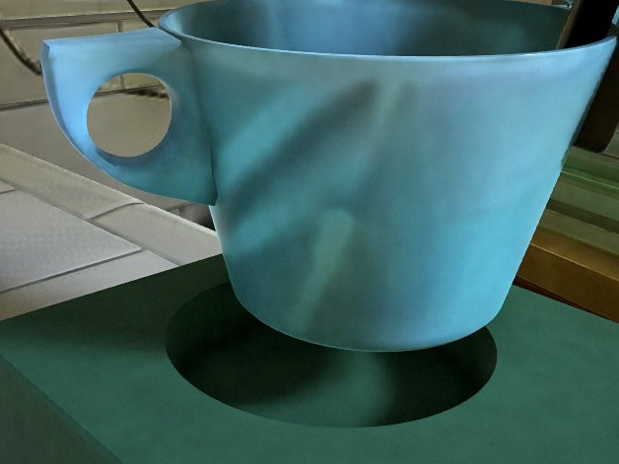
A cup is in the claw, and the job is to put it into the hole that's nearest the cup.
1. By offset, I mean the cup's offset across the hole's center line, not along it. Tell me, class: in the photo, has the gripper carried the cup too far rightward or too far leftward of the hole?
It has carried it too far rightward.

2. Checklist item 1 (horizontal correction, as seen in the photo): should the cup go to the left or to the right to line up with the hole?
Left

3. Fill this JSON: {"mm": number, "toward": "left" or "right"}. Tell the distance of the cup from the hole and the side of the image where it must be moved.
{"mm": 8, "toward": "left"}

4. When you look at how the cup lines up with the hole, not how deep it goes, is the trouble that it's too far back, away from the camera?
Yes

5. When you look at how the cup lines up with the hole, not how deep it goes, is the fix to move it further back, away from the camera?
No

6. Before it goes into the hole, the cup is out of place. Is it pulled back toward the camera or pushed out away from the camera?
Pushed out

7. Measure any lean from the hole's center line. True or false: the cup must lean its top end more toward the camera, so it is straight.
False
